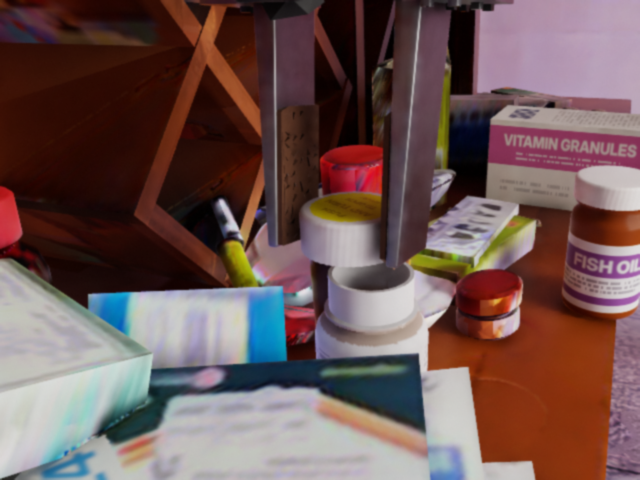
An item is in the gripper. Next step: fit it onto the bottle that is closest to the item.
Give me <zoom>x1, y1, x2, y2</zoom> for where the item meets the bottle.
<zoom>250, 170, 490, 410</zoom>
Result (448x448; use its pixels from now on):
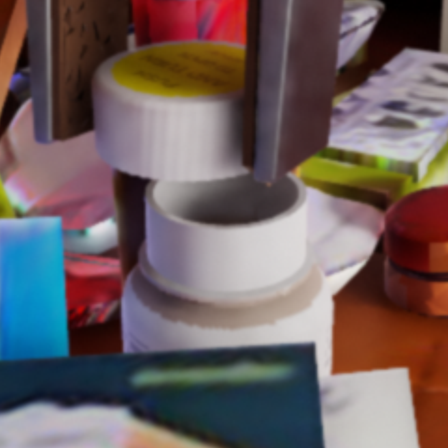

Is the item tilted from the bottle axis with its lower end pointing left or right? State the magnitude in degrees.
0 deg

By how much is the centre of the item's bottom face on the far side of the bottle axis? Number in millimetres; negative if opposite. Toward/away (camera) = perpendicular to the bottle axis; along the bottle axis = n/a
6

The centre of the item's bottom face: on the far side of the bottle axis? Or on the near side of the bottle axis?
far side
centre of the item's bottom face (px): (191, 141)
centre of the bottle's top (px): (225, 191)
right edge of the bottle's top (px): (307, 190)
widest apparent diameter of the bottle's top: 161 px
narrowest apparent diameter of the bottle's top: 70 px
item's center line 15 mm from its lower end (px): (189, 68)
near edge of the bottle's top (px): (227, 229)
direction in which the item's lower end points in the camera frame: [0.04, 0.92, 0.38]
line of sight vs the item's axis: 67 deg
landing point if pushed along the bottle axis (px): (192, 178)
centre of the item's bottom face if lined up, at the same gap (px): (225, 153)
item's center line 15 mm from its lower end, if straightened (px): (190, 68)
